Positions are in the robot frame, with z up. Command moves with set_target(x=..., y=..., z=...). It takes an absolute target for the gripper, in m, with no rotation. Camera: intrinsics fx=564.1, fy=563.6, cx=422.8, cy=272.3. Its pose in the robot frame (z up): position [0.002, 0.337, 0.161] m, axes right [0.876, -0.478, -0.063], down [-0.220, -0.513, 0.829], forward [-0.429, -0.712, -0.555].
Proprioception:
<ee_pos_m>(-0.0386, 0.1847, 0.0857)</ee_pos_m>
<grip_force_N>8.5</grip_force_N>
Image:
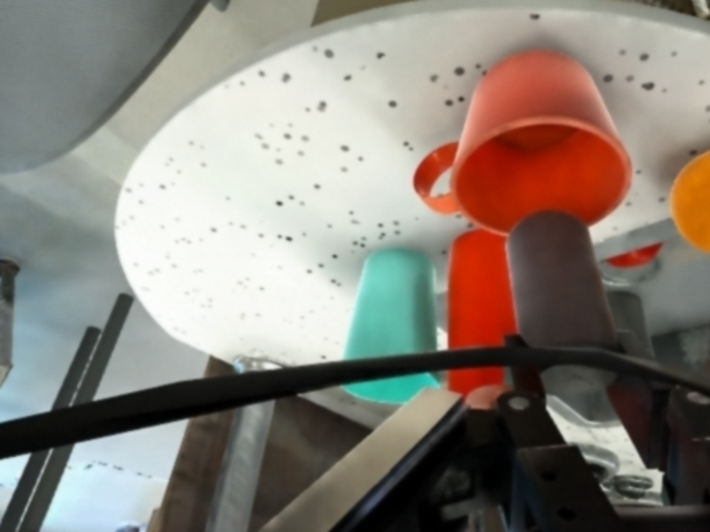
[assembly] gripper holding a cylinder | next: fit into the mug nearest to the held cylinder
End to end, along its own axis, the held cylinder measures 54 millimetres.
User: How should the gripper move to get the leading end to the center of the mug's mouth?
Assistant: set_target(x=-0.0363, y=0.1970, z=0.0761)
